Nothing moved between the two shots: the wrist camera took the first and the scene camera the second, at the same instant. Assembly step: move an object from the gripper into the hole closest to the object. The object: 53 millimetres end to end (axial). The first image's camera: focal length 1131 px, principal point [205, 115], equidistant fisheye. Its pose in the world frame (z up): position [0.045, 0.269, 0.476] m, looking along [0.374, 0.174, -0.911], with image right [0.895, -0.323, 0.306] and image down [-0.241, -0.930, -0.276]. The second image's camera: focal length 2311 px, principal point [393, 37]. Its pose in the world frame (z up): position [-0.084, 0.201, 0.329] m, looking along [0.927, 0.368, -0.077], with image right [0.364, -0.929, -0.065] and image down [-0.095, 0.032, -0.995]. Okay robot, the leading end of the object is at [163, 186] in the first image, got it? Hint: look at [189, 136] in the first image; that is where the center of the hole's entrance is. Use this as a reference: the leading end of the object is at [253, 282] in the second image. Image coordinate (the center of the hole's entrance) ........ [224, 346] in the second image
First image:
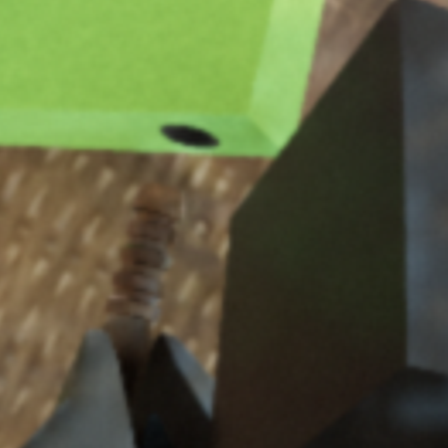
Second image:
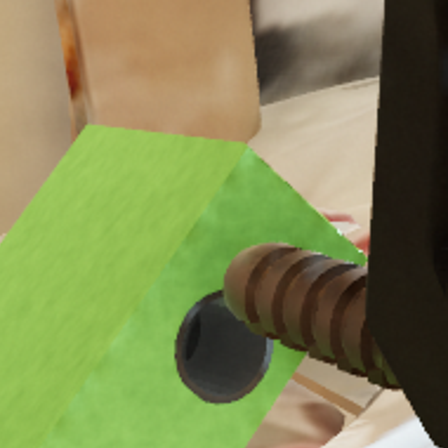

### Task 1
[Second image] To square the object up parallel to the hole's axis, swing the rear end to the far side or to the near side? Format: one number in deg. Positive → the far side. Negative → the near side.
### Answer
-3
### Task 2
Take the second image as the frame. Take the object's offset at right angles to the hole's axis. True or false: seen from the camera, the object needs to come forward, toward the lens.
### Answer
False
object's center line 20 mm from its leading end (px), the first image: [136, 296]
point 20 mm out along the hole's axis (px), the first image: [164, 236]
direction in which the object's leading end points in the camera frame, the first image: [0.23, -0.94, 0.26]
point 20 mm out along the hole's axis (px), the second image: [336, 375]
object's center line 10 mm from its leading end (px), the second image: [314, 304]
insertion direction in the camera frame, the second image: [-0.58, -0.03, 0.82]
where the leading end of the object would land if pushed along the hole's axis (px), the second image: [180, 266]
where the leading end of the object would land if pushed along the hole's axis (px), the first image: [181, 116]
